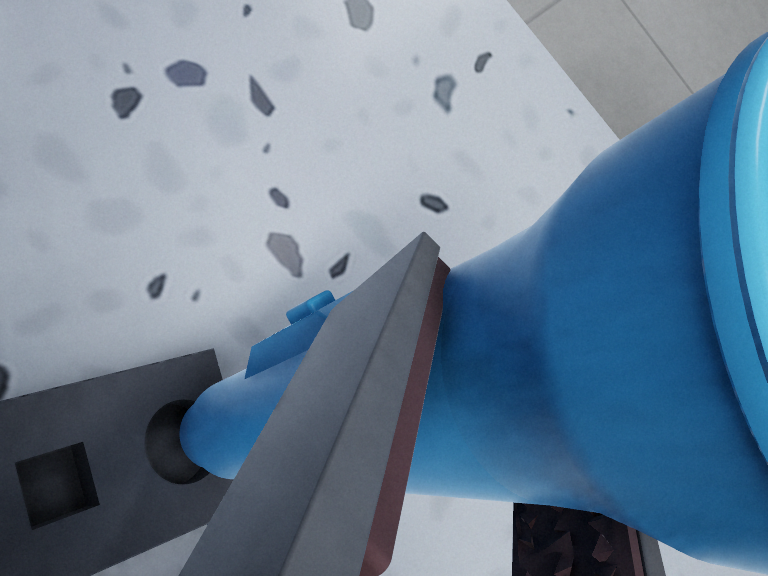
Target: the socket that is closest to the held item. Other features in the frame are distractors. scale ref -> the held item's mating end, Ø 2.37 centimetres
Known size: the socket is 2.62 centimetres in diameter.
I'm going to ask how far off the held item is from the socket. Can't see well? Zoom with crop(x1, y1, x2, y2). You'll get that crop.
crop(50, 300, 310, 560)
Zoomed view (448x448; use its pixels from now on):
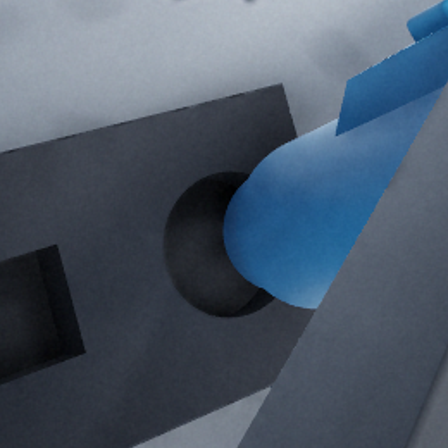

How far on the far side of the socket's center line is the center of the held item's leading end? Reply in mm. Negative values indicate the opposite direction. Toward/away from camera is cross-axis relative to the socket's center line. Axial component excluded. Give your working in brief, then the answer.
Leading end at (283,228), socket at (232,243)
Gap along the axis ≈ 2.8 mm
Pushed straight in, it lands at (275,230)
Its miss has a component of 45.0 px away from the camera
Scale that way ≈ 5.01 px/mm
Offset = 45.0 / 5.01 = 9.0 mm
Answer: 9.0

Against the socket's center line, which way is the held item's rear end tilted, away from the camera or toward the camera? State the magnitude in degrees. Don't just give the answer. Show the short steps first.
If it were straight, the held item would be seen about 29° from end-on
It's seen about 17° from end-on
Its rear end leans 29 - 17 = 12° toward the camera, so its leading end points away from the camera
Answer: Toward, 12 degrees

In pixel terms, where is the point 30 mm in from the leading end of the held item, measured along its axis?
(336,217)

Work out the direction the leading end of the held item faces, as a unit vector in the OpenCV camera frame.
[-0.49, 0.23, 0.84]

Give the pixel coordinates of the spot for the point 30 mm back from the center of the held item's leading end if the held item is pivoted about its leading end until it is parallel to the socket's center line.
(369,208)

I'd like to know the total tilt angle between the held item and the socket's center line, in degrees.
12 degrees
